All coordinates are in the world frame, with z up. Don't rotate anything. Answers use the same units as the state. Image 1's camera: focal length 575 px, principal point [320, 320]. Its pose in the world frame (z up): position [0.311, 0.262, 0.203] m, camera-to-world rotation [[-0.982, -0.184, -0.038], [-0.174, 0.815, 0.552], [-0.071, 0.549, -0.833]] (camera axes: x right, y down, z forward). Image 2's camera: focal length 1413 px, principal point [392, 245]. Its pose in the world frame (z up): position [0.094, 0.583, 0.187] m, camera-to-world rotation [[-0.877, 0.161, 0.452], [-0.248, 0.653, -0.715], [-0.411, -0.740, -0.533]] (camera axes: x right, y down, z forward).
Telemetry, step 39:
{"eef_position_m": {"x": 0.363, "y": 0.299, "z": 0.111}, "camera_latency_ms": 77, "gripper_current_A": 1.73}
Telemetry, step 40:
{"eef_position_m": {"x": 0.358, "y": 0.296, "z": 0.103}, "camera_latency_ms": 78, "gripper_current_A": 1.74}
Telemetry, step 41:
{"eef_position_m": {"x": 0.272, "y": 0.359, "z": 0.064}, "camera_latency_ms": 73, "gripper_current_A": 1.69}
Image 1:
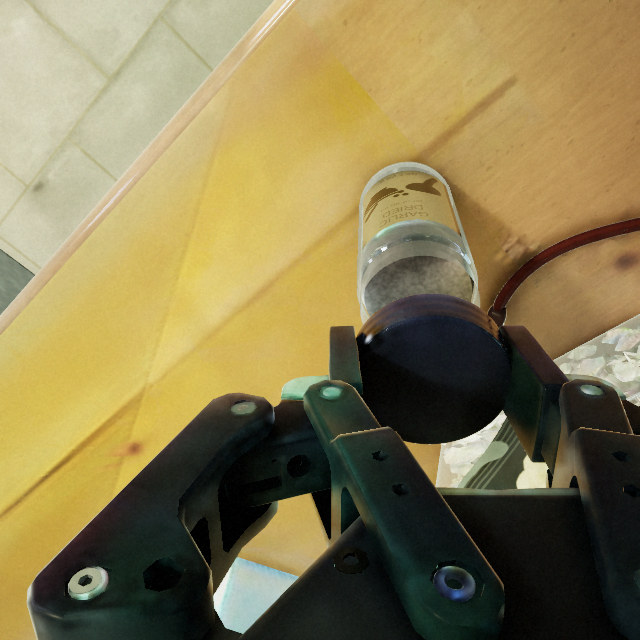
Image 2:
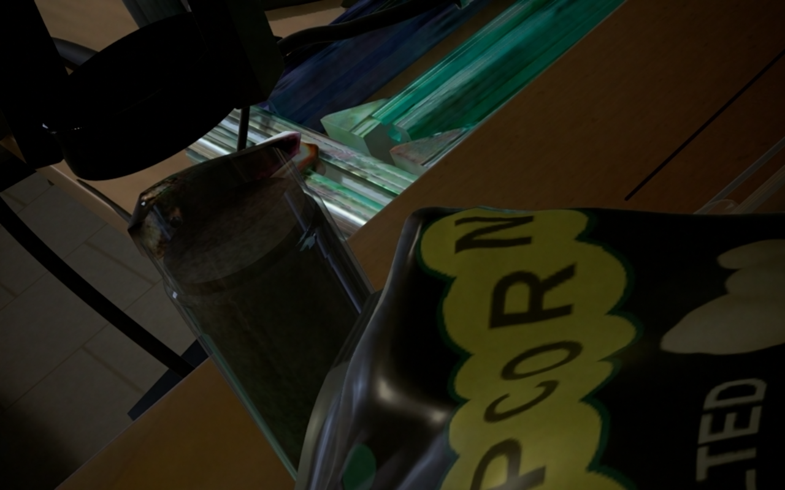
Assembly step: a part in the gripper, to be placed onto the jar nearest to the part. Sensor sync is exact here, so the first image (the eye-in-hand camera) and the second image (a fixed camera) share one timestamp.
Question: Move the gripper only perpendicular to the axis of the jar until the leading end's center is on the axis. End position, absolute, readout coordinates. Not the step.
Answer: {"x": 0.273, "y": 0.357, "z": 0.064}
